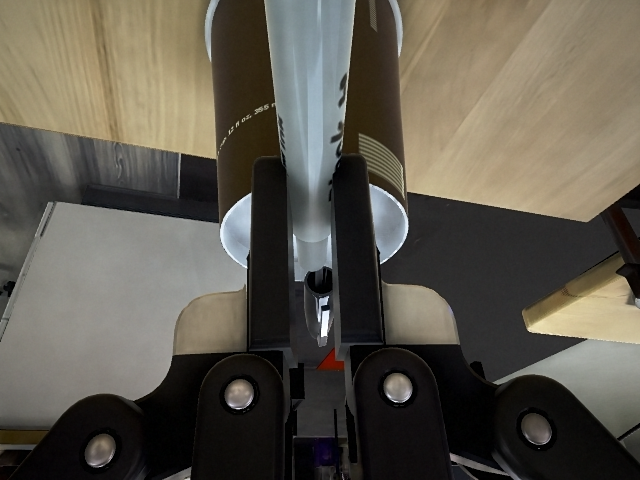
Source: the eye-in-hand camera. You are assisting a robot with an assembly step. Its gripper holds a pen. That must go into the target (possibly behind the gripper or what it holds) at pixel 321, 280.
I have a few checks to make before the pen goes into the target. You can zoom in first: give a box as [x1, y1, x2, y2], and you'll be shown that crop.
[240, 180, 400, 340]
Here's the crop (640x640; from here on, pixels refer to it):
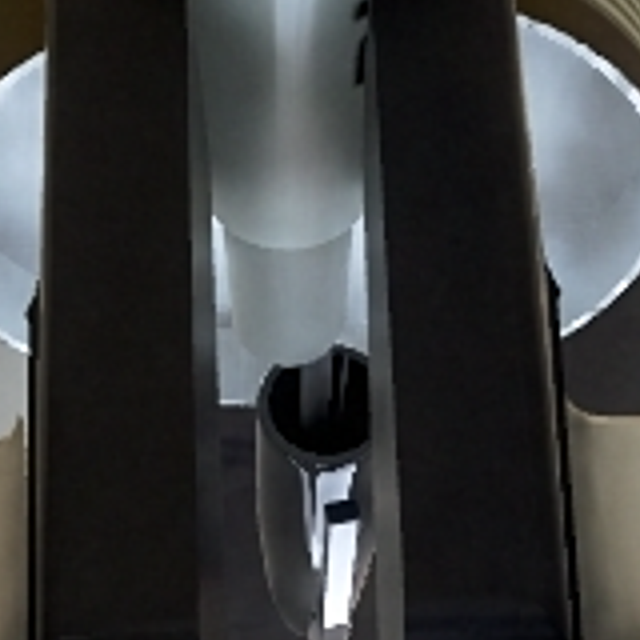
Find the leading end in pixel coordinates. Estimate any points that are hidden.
[288, 312]
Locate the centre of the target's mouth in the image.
[326, 402]
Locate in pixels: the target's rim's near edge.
[324, 455]
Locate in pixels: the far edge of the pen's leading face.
[291, 258]
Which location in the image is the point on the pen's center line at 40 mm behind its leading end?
[286, 60]
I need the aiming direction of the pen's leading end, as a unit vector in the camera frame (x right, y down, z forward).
[-0.01, 0.39, 0.92]
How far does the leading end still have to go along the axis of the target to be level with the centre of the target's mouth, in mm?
20 mm
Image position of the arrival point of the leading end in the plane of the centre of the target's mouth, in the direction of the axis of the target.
[286, 427]
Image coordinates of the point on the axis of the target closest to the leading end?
[334, 285]
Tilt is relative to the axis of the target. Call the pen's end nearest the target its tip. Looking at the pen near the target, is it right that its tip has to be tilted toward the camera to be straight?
Yes
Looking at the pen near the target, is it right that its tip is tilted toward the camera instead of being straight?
No
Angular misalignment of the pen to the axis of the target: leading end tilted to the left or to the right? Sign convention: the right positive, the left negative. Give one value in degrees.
0
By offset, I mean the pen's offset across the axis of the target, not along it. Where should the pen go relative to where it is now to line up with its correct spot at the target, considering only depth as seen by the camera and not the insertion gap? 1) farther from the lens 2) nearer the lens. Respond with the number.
1
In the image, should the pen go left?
No
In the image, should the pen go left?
No
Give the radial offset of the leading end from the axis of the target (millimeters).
4 mm
